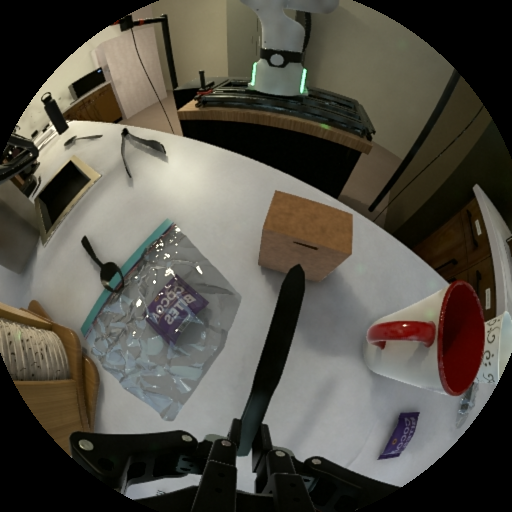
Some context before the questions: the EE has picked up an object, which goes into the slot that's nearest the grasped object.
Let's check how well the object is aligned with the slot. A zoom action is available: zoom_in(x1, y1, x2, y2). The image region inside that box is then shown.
zoom_in(260, 190, 410, 340)
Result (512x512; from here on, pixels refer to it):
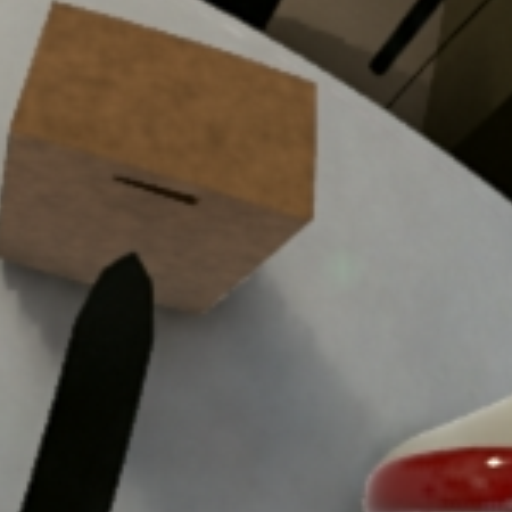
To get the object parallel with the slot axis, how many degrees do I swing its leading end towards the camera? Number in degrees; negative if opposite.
-9.7
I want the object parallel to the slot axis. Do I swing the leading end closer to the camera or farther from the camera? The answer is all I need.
farther
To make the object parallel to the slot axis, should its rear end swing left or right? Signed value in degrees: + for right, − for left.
1.0
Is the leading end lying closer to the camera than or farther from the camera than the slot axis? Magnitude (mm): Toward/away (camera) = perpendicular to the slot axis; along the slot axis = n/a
closer, 7 mm
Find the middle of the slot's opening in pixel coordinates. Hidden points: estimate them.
[155, 191]
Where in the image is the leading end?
[133, 251]
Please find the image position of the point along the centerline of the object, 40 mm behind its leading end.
[80, 454]
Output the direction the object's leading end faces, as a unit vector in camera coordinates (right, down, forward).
[0.28, -0.93, 0.24]
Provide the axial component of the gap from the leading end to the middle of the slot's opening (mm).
18 mm
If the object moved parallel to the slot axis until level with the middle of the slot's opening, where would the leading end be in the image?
[149, 172]
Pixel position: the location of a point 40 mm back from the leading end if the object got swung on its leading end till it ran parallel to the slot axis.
[84, 455]
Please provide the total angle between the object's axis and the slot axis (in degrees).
9.7 deg
